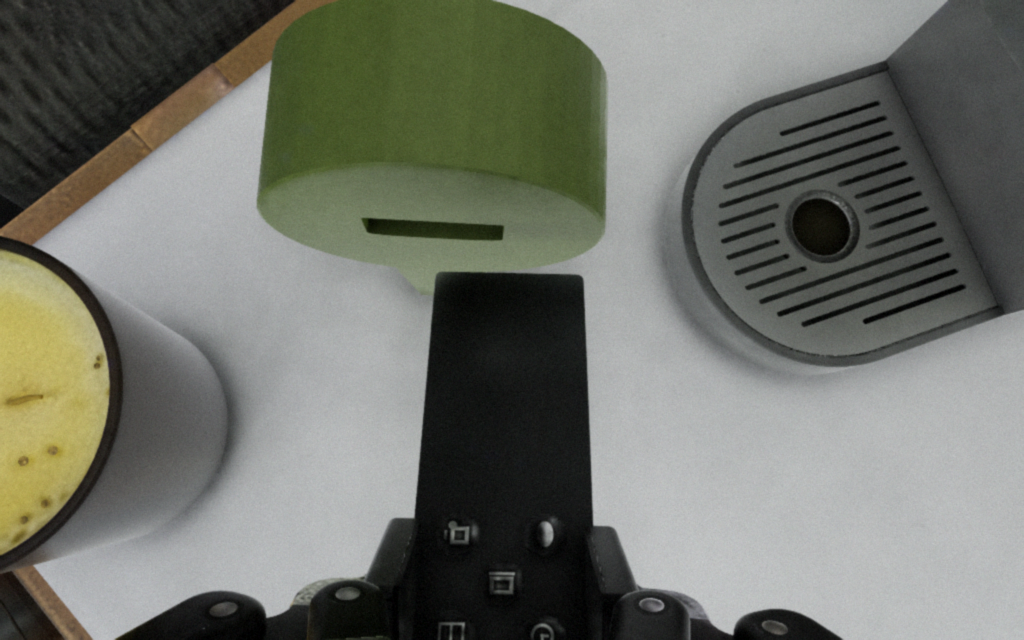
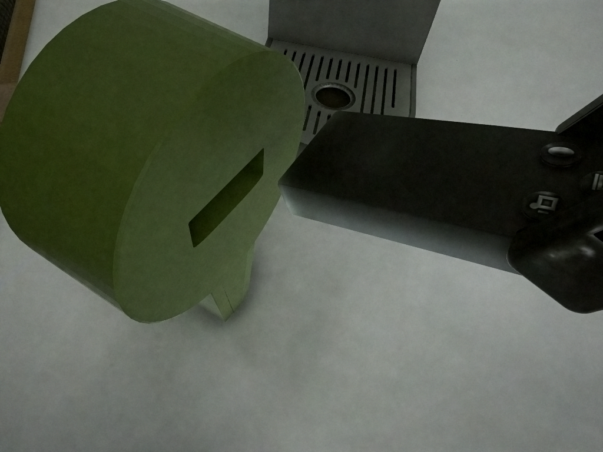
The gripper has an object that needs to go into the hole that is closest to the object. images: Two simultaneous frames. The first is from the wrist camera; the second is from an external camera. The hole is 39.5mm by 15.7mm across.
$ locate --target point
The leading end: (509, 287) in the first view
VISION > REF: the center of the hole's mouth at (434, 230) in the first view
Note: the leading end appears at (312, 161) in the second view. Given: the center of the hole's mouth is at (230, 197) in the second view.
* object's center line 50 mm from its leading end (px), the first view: (504, 463)
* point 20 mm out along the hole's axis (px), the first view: (429, 298)
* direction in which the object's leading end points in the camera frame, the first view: [0.02, -0.85, 0.53]
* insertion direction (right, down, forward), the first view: [0.04, -0.98, 0.19]
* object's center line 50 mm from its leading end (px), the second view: (466, 190)
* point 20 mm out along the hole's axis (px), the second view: (279, 225)
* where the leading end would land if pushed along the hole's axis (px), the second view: (267, 138)
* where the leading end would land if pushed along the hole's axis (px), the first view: (512, 223)

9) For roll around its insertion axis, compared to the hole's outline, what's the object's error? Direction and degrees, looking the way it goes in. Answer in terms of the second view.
Counterclockwise 3°

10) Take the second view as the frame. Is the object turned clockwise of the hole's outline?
No.

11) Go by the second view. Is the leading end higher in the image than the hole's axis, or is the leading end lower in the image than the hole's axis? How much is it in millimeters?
higher, 23.7 mm

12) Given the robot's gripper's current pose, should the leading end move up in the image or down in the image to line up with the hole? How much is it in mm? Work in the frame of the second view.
down, 23.7 mm

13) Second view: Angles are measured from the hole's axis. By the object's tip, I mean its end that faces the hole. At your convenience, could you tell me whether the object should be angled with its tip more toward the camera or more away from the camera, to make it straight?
Toward

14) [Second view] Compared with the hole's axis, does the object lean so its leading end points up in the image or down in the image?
down

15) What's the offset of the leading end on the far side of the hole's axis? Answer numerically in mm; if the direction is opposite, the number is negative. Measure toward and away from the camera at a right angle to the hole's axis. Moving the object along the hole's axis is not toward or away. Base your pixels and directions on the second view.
4.8

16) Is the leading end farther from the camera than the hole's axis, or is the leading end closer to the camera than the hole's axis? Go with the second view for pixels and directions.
farther
